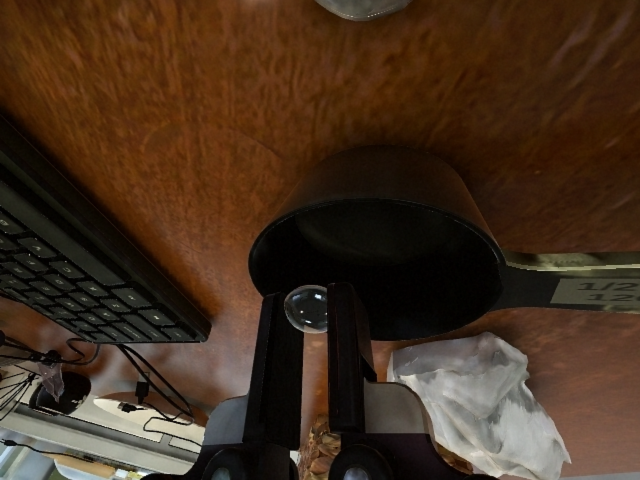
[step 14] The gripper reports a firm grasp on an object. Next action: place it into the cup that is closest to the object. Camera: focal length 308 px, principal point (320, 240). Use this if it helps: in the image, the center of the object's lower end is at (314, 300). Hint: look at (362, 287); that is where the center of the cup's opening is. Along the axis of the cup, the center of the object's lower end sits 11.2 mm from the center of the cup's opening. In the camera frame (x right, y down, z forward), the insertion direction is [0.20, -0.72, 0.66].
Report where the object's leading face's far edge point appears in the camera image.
(312, 317)

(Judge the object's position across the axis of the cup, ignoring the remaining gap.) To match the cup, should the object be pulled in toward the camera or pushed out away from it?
Pushed out

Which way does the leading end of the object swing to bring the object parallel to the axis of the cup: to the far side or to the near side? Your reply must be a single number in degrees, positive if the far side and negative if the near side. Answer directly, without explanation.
-10

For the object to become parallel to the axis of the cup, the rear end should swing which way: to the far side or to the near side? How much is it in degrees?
far side, 10 degrees

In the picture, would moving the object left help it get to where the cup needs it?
No

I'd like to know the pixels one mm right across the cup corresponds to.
3.0

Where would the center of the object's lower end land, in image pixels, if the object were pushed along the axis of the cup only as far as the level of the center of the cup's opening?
(321, 272)

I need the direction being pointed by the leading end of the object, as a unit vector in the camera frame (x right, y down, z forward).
[0.09, -0.62, 0.78]

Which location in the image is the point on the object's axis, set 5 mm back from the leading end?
(312, 313)

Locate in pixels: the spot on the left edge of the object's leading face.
(288, 297)
